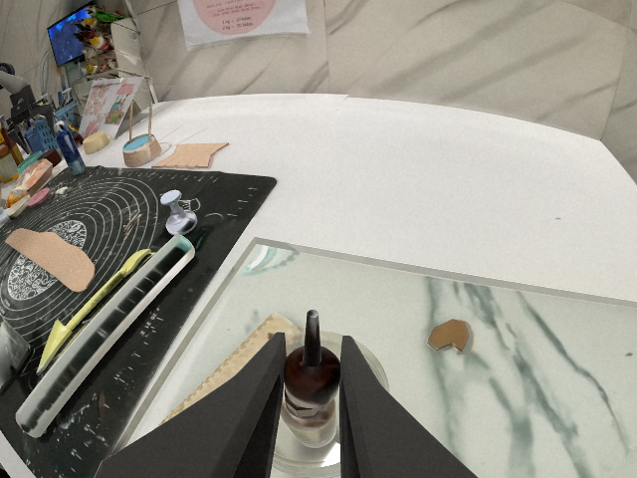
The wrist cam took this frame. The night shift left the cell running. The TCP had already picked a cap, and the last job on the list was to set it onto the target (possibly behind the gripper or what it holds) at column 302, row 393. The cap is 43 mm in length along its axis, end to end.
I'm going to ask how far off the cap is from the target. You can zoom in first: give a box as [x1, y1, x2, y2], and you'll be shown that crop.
[220, 280, 370, 430]
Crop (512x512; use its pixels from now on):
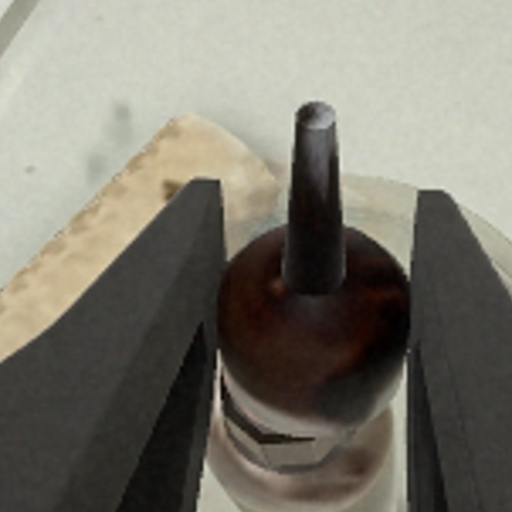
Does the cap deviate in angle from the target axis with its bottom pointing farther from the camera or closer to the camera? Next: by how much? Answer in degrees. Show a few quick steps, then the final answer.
If it were straight, the cap would be seen about 20° from end-on
It's seen about 29° from end-on
Its top leans 29 - 20 = 9° farther from the camera, so its bottom points closer to the camera
Final answer: 9 deg closer
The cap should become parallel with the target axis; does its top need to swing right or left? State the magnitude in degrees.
7 deg left
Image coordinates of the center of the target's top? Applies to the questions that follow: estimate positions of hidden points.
(282, 385)
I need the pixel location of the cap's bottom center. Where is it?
(312, 364)
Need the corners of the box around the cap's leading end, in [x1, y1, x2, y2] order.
[222, 291, 403, 442]
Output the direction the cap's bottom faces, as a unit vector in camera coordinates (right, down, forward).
[-0.02, 0.83, 0.55]
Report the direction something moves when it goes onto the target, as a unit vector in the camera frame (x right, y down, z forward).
[0.06, 0.73, 0.69]
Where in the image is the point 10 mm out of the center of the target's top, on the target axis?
(273, 357)
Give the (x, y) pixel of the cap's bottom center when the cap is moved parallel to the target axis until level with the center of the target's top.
(317, 383)
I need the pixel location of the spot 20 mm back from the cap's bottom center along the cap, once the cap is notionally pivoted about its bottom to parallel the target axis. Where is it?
(295, 296)
